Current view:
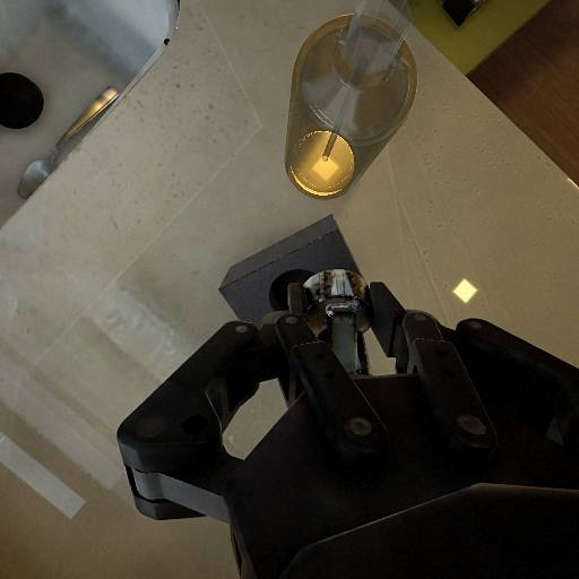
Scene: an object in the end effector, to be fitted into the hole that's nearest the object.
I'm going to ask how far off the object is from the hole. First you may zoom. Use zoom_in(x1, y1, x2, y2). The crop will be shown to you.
zoom_in(240, 180, 440, 380)
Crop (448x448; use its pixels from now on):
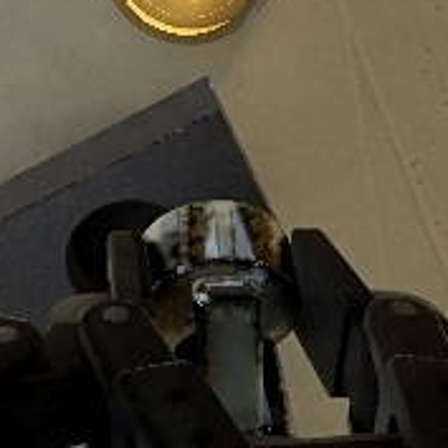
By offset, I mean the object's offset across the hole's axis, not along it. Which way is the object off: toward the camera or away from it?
Toward the camera, 13.1 mm.
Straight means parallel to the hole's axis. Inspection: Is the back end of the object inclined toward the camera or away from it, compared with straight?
The back end is inclined 20.8° away from the camera.
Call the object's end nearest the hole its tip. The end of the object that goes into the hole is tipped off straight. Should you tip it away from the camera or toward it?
away
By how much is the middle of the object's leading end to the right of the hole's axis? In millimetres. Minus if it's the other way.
20.3
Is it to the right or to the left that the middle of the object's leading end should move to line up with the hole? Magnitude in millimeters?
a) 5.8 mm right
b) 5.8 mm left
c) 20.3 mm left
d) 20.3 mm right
c
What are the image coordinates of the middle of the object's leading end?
(211, 253)
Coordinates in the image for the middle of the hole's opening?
(131, 262)
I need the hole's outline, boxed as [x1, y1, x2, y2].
[65, 200, 198, 319]
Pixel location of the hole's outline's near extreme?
(125, 200)
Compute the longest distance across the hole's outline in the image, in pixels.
133
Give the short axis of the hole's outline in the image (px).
118
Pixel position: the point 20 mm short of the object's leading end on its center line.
(218, 320)
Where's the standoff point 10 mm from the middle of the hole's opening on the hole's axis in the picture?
(131, 278)
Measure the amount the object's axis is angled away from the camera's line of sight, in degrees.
47.0
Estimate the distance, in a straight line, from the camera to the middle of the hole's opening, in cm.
20.5 cm
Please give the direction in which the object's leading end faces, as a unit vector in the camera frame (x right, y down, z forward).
[0.01, -0.72, 0.69]
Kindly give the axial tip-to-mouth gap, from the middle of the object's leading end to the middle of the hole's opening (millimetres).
25.2
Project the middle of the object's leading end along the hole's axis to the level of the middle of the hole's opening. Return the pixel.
(203, 212)
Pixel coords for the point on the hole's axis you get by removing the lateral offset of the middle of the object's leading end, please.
(130, 307)
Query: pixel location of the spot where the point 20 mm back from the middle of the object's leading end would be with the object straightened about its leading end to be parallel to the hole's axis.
(219, 294)
